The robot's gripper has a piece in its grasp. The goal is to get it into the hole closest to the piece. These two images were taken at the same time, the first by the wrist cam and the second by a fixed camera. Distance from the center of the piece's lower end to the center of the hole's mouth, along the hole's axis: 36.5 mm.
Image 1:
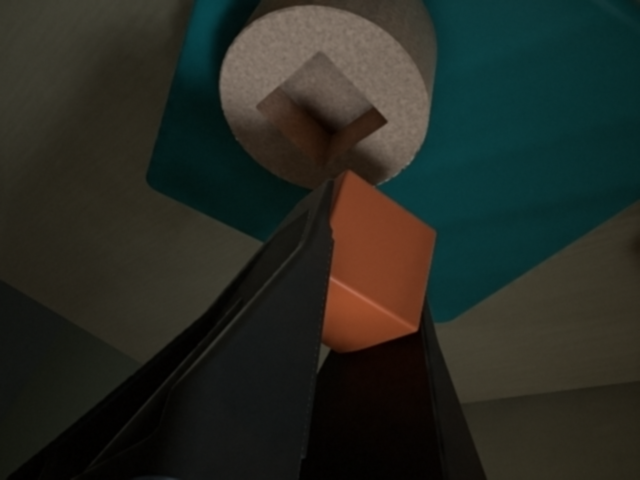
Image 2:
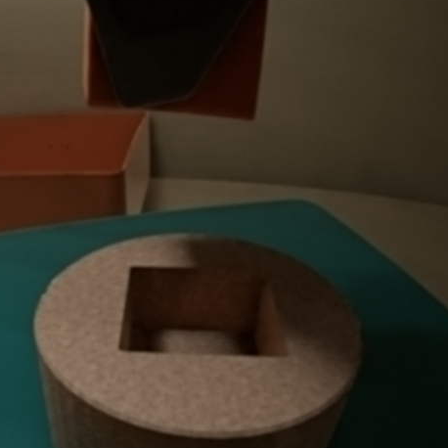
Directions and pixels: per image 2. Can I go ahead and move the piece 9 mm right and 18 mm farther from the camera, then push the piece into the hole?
Not yet. That move goes the wrong way. Tilt the piece's tail end 6.4° left, pivoting on its leading end. Roll it 9.5° clockwise, as seen from its tail end. Move the piece 9 mm right and 18 mm closer to the camera. Then push it straight in.
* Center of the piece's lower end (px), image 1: [359, 223]
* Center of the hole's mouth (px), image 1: [320, 114]
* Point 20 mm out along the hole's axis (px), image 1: [305, 154]
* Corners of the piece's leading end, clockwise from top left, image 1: [287, 216], [348, 166], [438, 230], [367, 267]
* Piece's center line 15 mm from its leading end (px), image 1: [345, 268]
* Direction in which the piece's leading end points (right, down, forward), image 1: [0.28, -0.78, 0.56]
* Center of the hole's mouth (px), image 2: [201, 305]
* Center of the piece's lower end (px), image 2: [160, 100]
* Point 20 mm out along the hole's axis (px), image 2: [207, 211]
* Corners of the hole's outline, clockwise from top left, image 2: [129, 265], [264, 270], [290, 357], [117, 351]
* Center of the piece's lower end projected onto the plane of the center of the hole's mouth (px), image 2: [162, 259]
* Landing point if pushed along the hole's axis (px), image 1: [378, 140]

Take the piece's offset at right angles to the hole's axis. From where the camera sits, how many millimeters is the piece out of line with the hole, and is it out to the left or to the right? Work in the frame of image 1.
20 mm, to the right

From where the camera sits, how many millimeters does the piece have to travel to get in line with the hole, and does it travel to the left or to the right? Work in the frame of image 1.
20 mm, to the left
